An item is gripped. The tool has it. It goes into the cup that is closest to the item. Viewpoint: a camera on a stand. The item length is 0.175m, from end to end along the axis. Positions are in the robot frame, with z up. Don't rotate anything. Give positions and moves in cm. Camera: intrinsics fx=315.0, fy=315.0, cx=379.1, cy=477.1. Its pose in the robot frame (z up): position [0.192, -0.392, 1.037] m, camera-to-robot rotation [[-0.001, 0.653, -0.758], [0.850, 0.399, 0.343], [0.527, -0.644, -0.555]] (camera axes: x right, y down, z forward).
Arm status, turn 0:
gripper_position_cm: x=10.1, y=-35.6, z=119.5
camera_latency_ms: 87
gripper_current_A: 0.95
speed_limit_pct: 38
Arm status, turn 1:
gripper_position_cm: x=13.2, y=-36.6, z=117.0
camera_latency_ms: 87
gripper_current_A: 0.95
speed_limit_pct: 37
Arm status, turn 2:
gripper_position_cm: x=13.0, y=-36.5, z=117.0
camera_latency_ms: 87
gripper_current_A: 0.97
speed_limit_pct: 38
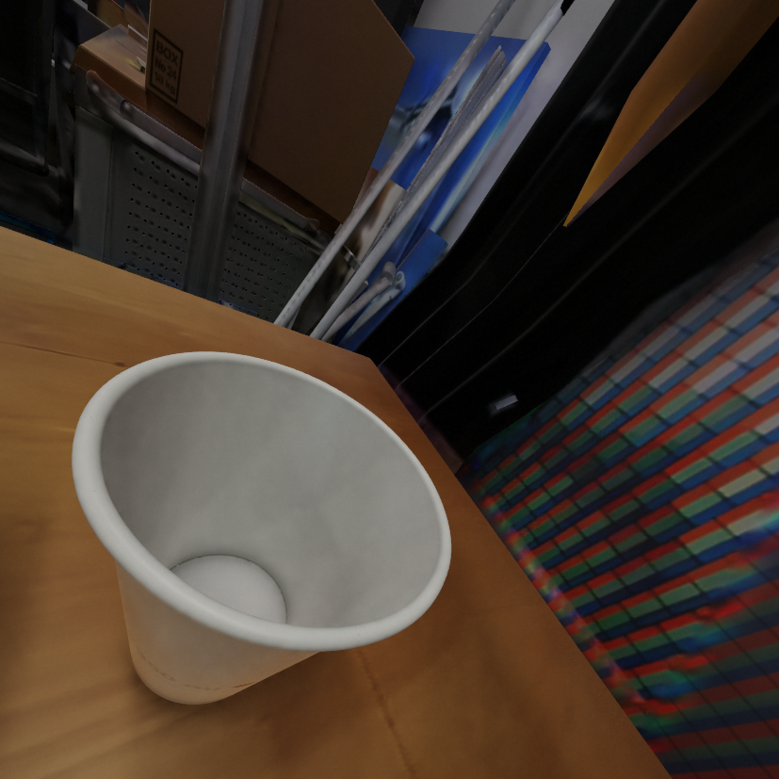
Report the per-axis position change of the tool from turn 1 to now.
x=-0.2, y=0.1, z=0.0

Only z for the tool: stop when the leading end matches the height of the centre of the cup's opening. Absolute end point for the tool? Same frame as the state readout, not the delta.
x=13.0, y=-36.5, z=110.6
